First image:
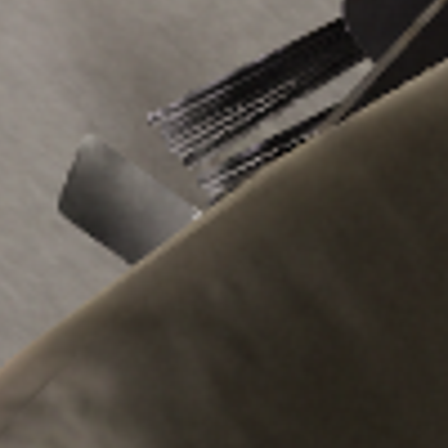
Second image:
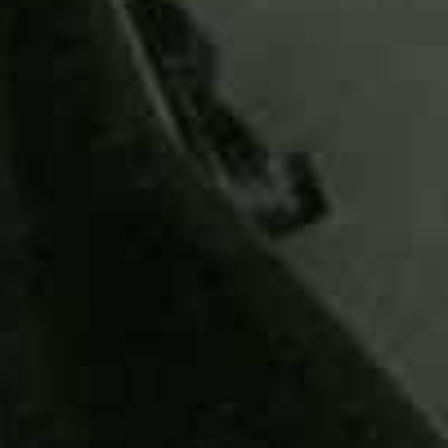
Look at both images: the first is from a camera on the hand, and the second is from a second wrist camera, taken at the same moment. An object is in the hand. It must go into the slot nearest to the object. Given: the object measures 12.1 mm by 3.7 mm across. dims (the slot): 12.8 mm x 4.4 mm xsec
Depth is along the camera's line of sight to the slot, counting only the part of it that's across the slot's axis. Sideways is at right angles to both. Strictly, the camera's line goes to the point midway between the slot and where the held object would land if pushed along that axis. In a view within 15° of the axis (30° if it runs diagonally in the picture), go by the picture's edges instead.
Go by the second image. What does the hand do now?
Roll the object 24° counterclockwise, as seen from its back end. Then slide it straight in.

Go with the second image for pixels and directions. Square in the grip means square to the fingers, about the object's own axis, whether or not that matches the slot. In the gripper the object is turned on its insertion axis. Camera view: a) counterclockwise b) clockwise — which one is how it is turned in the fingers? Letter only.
b

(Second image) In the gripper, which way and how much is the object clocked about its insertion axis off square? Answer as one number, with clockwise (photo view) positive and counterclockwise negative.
17°

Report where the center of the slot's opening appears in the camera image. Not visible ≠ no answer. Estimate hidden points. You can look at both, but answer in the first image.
[191, 256]

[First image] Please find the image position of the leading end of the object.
[239, 233]

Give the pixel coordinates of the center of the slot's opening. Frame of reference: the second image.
[205, 234]

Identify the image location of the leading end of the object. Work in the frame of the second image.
[191, 207]

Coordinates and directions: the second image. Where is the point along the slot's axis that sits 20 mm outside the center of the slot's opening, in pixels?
[69, 60]

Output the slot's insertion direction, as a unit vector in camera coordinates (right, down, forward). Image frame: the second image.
[0.36, 0.48, 0.80]

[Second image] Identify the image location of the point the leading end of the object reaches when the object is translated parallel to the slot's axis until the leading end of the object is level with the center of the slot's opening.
[209, 230]

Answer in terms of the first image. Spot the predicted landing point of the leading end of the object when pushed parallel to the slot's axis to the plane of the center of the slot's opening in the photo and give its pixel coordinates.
[197, 257]

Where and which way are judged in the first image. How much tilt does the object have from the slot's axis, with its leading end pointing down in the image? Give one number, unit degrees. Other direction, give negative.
0

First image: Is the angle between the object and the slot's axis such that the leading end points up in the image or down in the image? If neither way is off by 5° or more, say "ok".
ok
